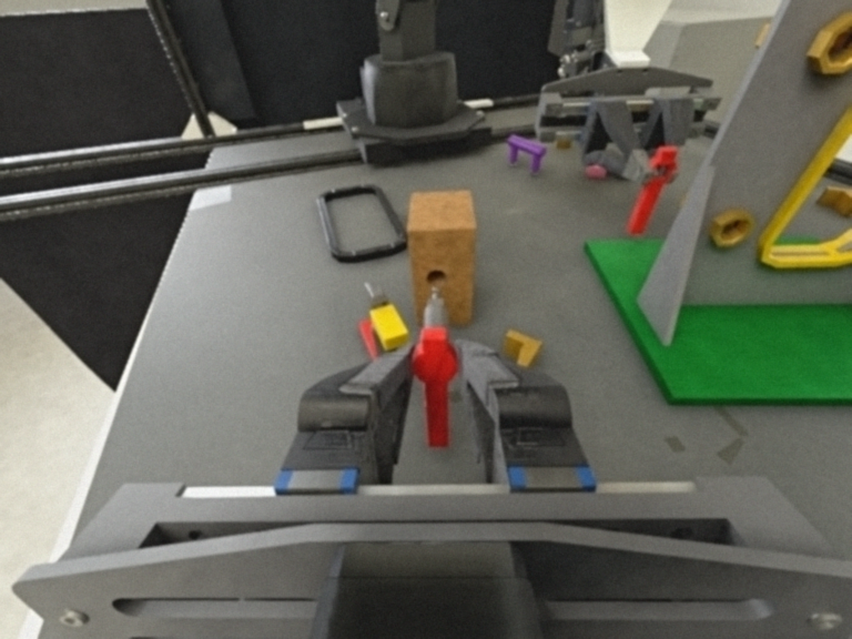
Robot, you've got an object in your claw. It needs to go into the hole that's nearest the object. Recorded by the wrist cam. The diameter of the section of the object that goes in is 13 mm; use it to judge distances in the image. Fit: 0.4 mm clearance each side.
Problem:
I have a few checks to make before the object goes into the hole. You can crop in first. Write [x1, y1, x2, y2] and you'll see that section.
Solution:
[380, 220, 520, 360]
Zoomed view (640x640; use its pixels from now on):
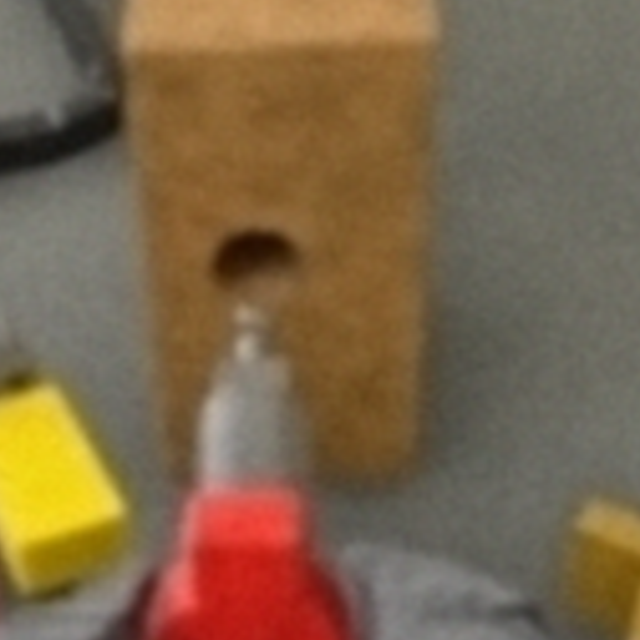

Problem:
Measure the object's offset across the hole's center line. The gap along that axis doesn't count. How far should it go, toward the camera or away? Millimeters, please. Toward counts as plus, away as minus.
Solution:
-2.0 mm

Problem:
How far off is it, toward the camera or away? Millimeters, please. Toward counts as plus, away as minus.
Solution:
+2.0 mm

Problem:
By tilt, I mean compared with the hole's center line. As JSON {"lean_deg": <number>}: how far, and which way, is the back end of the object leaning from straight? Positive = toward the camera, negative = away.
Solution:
{"lean_deg": 12}

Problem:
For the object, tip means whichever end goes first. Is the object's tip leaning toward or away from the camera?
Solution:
It's leaning away from the camera.
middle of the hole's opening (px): (257, 267)
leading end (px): (254, 332)
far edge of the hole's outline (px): (257, 305)
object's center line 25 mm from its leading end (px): (253, 423)
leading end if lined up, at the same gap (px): (257, 343)
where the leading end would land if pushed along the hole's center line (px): (254, 256)
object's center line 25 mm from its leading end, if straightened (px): (254, 457)
